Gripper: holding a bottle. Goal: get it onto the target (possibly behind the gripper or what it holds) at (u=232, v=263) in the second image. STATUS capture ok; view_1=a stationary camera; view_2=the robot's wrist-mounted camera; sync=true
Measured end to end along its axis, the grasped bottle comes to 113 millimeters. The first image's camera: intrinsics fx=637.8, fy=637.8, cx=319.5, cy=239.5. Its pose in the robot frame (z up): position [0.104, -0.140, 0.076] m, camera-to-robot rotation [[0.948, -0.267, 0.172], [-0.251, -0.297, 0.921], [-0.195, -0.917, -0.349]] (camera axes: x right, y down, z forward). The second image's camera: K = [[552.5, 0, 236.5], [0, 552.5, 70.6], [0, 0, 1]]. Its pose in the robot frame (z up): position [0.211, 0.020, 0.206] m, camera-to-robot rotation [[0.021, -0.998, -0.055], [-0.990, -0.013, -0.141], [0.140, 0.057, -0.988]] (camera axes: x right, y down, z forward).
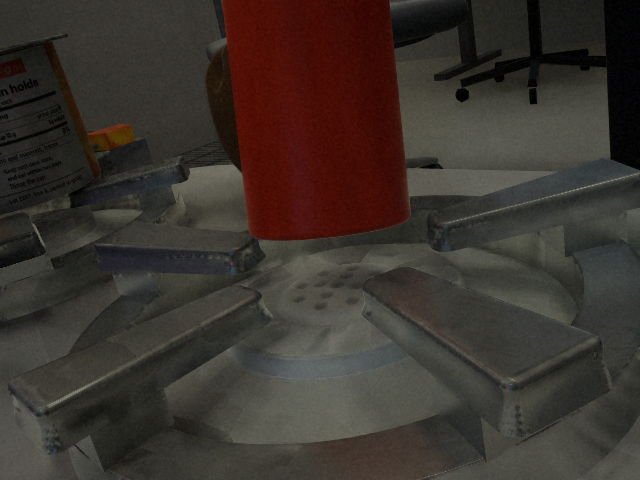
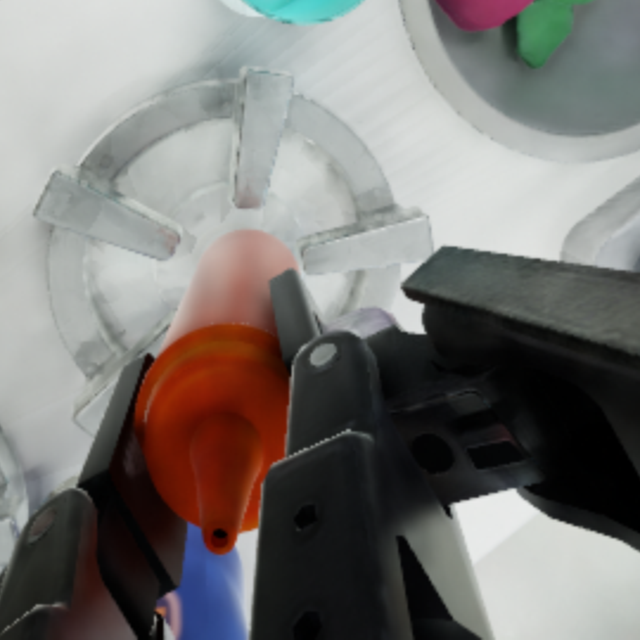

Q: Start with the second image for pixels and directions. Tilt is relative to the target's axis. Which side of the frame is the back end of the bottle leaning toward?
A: Left

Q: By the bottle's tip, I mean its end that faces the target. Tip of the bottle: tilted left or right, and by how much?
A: Right by 8°

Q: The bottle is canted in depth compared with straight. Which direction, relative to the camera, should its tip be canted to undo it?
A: Toward the camera

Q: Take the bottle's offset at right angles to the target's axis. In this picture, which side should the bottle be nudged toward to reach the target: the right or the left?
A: It should be nudged toward the left.

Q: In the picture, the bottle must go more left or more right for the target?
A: More left

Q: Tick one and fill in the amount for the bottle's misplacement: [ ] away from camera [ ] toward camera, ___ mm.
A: Away from camera, 1.2 mm

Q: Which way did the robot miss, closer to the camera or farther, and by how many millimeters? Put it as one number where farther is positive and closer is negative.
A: +1.2 mm

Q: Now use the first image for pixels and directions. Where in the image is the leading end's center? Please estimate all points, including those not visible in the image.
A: (330, 227)

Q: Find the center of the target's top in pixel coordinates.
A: (339, 283)

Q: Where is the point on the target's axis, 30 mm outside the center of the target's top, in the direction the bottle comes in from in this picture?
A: (314, 160)

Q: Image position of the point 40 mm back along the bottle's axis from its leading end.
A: (309, 41)

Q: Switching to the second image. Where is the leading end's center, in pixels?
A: (247, 282)

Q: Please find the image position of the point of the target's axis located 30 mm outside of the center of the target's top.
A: (245, 303)

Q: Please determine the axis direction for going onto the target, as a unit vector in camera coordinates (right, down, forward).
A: [-0.14, -0.06, 0.99]

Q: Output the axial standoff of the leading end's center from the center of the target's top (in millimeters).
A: 15.1 mm

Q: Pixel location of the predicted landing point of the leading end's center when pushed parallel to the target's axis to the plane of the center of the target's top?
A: (241, 264)

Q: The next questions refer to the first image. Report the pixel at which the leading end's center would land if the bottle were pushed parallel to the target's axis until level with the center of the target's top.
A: (342, 288)

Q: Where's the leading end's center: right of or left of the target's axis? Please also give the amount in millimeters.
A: right, 0.5 mm

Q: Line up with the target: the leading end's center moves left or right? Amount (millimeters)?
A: left, 0.5 mm
